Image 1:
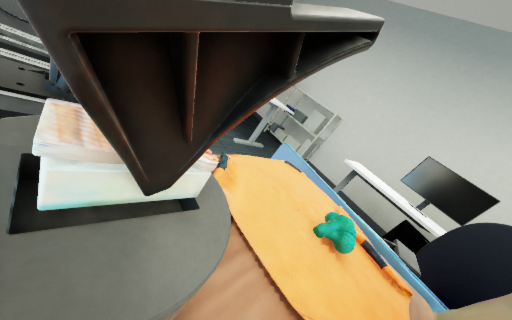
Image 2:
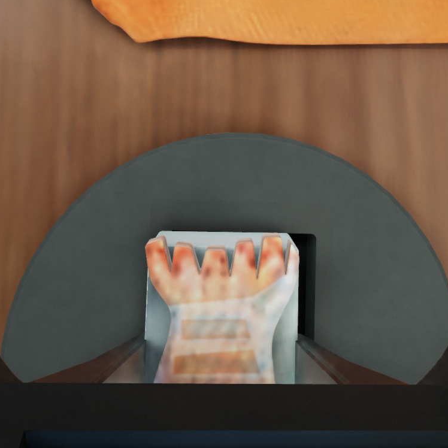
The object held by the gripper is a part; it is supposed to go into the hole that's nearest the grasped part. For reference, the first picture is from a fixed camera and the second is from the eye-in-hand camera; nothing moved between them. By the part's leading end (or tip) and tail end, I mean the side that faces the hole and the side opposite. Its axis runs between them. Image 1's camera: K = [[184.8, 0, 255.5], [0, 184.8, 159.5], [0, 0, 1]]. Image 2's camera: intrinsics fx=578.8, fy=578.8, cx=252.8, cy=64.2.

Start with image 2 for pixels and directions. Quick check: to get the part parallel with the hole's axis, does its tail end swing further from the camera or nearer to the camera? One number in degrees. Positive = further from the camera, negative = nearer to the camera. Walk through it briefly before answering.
Leading end at (220, 357)
10 mm back along its center line: (220, 372)
If it were straight, that would be at (220, 372)
The difference has a component of 0.0 px further from the camera
At about 4.12 px/mm, that's 0.0 / 4.12 = 0.0 mm
Its tail end leans asin(0.0 / 10) = 0° that way
So: 0

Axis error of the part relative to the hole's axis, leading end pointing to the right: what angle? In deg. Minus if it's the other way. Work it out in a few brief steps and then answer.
Leading end at (220, 357)
10 mm back along its center line: (220, 372)
If it were straight, that would be at (220, 372)
The difference has a component of 0.3 px to the left
At about 3.93 px/mm, that's 0.3 / 3.93 = 0.1 mm
Its tail end leans asin(0.1 / 10) = 1° that way, so its leading end points to the right
So: 1

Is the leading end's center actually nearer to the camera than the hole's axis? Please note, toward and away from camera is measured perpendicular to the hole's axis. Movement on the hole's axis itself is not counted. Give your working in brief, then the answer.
Image 2: leading end at (220, 357), hole at (237, 368)
Image 1: leading end at (131, 177), hole at (126, 185)
Let g be the gap along the axis, d the offset away from image 2's camera, and s the offset to the right in image 2
s ≈ -4.5 mm
In image 2 it looks -2.9 mm out along the axis: 0.36 g + 0.93 d + 0.03 s = -2.9
In image 1 it looks 4.8 mm out along the axis: 0.72 g - 0.31 d - 0.62 s = 4.8
Solving: g = 1.3 mm, d = -3.5 mm
So: yes
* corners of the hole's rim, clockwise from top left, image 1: (21, 152), (178, 164), (200, 209), (5, 235)
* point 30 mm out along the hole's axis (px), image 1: (144, 141)
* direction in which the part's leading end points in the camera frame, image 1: [-0.54, 0.75, 0.37]
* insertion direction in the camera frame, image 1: [-0.55, 0.75, 0.37]
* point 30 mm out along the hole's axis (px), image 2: (241, 422)
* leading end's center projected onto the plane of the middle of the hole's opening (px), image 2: (220, 356)
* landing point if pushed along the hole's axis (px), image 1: (131, 179)
